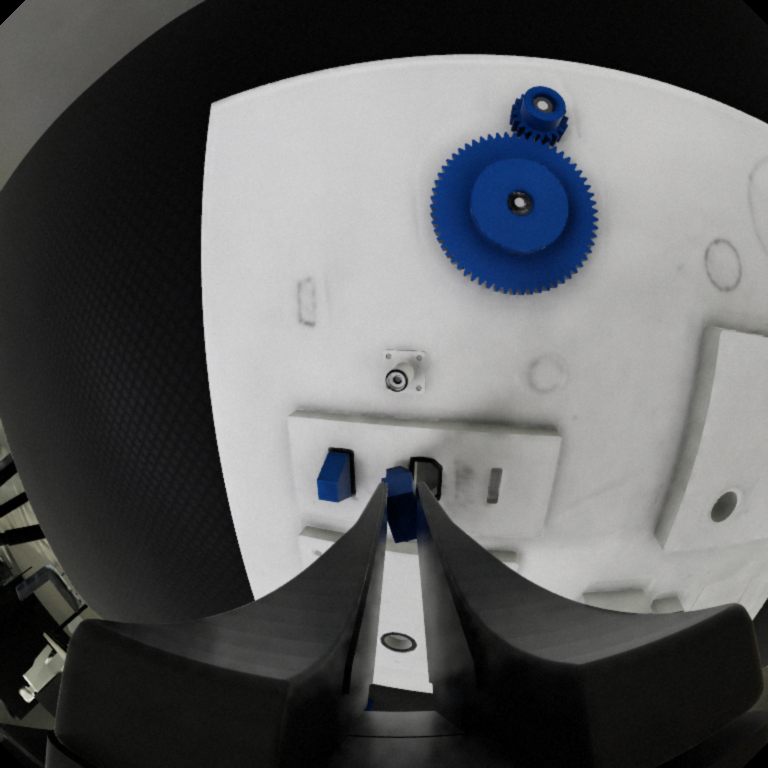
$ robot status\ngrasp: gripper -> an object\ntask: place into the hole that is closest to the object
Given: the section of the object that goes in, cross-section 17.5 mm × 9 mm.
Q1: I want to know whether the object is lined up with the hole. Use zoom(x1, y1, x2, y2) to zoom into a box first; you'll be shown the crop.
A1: zoom(340, 440, 440, 540)
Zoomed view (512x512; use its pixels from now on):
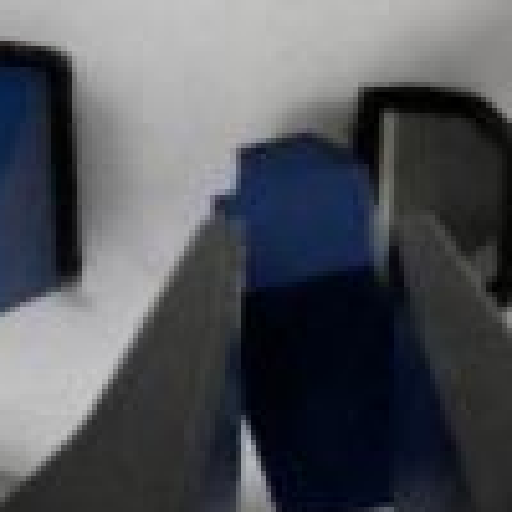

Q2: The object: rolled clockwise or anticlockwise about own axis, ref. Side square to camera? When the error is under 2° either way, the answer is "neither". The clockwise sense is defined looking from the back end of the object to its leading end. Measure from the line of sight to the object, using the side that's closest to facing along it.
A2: Anticlockwise

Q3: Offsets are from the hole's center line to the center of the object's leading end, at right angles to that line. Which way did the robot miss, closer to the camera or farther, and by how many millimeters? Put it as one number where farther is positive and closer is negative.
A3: +2 mm

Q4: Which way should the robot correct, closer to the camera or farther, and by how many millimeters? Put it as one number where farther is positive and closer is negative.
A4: -2 mm

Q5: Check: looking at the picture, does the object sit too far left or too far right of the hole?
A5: Too far left

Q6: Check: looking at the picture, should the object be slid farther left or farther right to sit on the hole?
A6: Farther right

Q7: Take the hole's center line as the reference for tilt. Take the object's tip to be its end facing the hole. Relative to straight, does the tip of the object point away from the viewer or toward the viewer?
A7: away

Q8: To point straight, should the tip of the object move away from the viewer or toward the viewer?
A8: toward

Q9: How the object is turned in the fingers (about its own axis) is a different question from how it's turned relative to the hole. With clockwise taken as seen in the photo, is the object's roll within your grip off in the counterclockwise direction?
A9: Yes

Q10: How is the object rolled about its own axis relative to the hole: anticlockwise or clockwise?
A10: Anticlockwise

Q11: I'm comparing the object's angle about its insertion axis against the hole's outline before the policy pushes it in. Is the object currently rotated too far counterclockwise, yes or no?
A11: Yes.
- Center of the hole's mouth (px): (438, 214)
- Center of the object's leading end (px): (319, 227)
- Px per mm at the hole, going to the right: 12.2
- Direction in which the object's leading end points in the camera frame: [0.03, -0.24, 0.97]
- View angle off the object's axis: 30°
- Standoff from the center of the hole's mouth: 4 mm
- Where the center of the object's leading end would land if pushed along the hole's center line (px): (327, 206)
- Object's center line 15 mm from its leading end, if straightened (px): (282, 326)
